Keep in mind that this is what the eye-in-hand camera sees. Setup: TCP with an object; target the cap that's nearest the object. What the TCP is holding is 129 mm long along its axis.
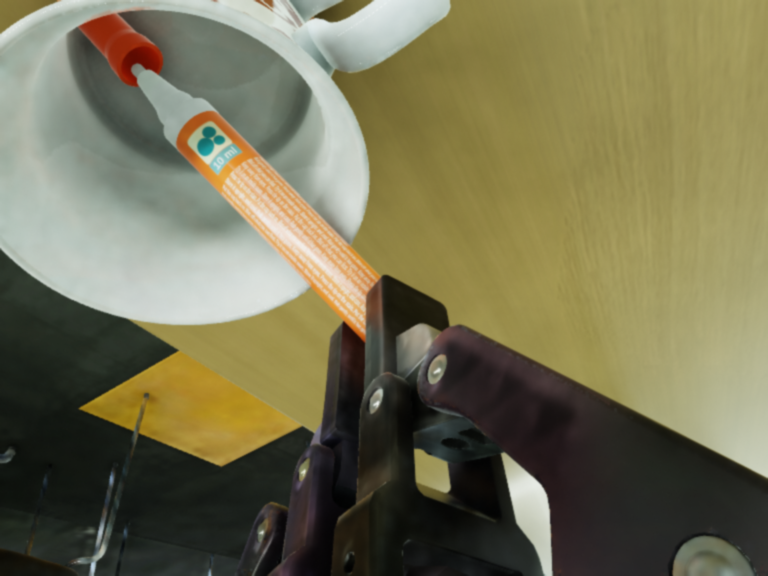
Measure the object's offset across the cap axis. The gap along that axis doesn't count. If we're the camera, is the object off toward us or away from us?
toward us
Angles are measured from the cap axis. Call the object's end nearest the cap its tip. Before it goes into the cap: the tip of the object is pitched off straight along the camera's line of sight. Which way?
Toward the lens
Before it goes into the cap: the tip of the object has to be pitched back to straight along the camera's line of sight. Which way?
Away from the lens
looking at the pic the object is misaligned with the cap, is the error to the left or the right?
to the left
